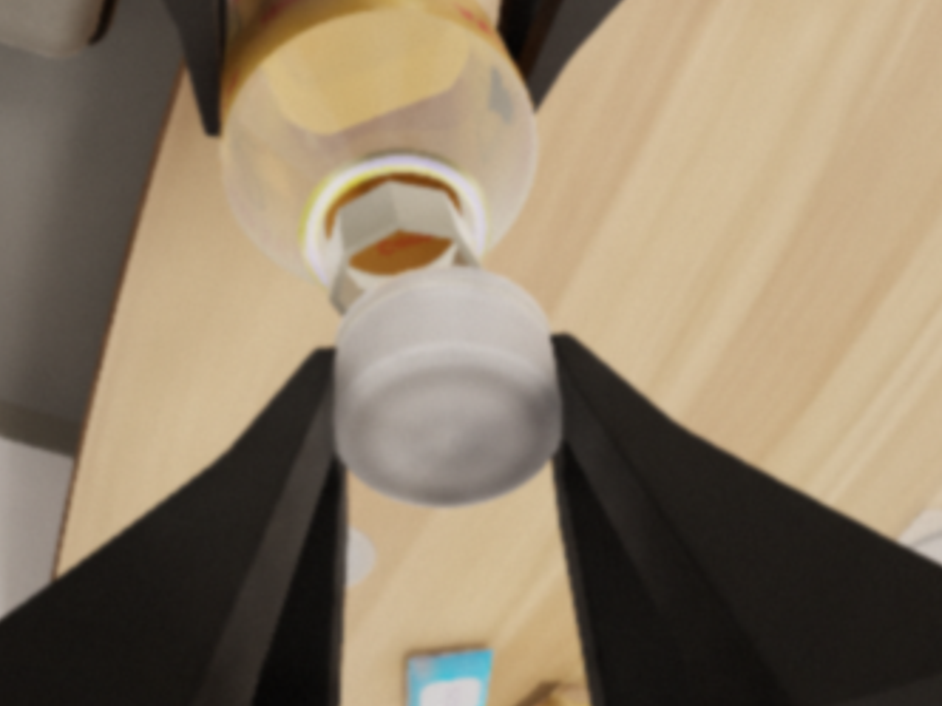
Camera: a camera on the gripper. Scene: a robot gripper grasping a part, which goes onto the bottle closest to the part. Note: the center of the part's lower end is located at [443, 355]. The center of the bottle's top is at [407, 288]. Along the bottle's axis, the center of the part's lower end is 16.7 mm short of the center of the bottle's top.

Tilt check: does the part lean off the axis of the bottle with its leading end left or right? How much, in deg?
7° right
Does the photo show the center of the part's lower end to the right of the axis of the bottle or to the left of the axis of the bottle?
Right
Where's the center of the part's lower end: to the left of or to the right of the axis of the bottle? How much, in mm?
2.8 mm right
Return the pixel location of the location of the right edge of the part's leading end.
[552, 337]
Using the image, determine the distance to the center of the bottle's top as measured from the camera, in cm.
13.1 cm
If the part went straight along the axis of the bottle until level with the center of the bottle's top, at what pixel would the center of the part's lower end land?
[426, 285]
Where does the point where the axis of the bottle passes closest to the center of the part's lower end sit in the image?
[423, 358]
